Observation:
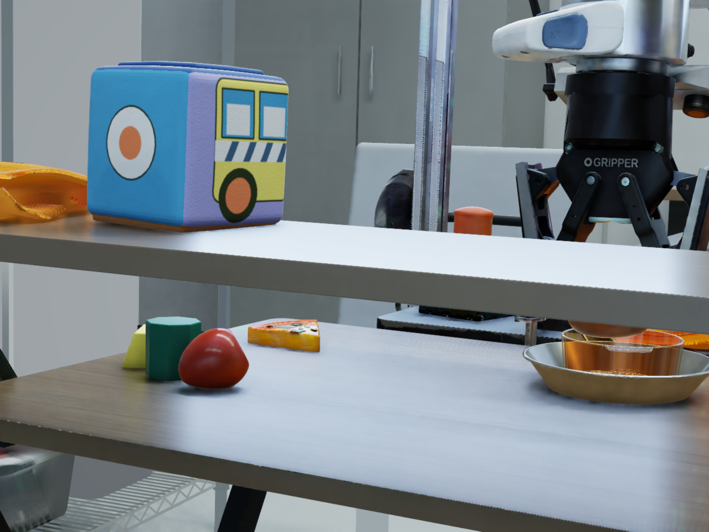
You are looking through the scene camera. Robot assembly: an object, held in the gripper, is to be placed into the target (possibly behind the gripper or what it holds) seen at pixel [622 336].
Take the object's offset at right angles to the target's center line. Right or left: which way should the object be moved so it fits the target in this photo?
right
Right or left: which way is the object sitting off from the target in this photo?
left
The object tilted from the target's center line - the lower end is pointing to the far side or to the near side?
far side
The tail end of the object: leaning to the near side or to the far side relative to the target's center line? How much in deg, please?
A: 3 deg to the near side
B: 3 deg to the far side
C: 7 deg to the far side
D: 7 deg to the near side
D
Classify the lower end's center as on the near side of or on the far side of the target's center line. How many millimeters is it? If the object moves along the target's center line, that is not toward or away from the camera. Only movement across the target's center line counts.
Can't tell exactly from this view: somewhere between 22.0 mm to the near side and 3.0 mm to the near side. A closer look or another angle would help.
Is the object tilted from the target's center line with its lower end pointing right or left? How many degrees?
1 deg right
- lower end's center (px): (608, 330)
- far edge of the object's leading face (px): (609, 321)
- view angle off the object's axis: 74 deg
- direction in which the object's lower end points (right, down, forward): [0.02, 0.97, 0.23]
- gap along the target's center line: 5.0 mm
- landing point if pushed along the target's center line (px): (608, 337)
